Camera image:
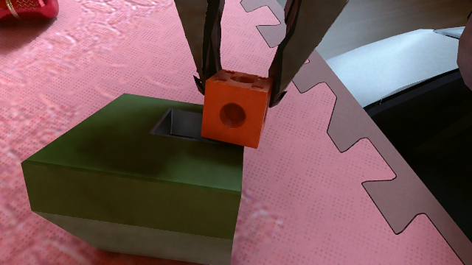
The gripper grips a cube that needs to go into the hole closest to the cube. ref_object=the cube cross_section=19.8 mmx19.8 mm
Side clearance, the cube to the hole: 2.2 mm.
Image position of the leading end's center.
(234, 131)

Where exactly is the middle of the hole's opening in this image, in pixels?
(194, 124)

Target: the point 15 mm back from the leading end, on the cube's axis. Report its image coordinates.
(240, 92)

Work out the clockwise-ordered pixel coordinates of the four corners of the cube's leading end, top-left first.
(216, 116), (264, 127), (257, 149), (200, 136)

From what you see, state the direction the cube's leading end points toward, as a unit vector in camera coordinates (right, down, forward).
[-0.13, 0.89, 0.43]

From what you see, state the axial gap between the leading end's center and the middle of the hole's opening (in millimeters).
2.2 mm

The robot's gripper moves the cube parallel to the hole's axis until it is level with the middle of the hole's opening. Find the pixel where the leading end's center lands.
(233, 136)

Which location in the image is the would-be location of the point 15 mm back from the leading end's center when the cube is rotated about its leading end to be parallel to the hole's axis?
(240, 92)

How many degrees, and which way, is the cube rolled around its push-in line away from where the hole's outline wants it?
9.4° clockwise.

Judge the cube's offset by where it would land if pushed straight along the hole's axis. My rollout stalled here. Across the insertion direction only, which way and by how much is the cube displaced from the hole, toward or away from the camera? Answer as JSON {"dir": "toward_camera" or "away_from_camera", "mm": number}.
{"dir": "toward_camera", "mm": 7.1}

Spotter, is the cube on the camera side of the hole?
Yes

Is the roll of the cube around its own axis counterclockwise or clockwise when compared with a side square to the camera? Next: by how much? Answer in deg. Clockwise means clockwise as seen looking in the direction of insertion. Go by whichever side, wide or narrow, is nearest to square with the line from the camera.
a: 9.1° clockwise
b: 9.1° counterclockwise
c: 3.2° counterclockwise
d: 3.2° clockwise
a

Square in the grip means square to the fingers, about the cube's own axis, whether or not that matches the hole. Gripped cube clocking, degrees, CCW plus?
-9.7°
